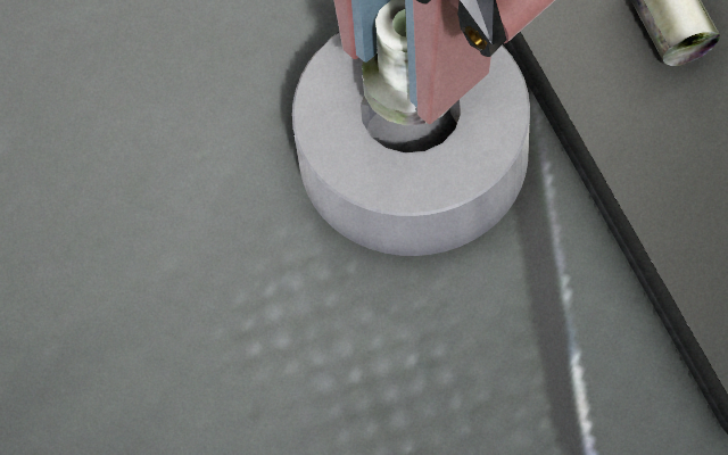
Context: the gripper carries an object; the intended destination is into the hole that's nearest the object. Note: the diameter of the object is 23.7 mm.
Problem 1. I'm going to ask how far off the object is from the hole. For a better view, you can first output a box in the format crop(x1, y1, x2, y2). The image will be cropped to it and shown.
crop(330, 10, 520, 200)
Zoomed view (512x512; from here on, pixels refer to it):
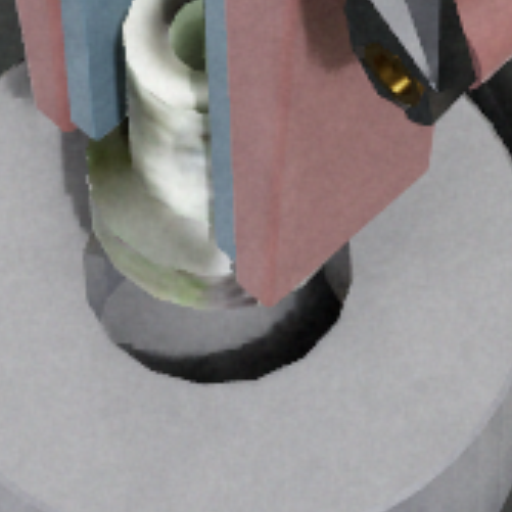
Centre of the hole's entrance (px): (217, 265)
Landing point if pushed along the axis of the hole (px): (222, 245)
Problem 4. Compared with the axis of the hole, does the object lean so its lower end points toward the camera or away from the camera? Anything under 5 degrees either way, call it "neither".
neither
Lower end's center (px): (219, 196)
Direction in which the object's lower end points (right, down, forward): [0.04, 0.45, 0.89]
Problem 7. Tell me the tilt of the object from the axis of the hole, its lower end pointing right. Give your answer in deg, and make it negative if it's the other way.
0
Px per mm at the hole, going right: 10.8
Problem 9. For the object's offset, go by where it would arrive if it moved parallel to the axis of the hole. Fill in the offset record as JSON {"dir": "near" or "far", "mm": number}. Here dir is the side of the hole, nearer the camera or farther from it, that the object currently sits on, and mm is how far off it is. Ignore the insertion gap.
{"dir": "far", "mm": 2.1}
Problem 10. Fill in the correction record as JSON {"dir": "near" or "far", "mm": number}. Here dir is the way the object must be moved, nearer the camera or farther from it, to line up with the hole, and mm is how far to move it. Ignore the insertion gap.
{"dir": "near", "mm": 2.1}
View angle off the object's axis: 31 degrees
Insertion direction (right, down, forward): [0.05, 0.45, 0.89]
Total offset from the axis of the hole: 2.2 mm
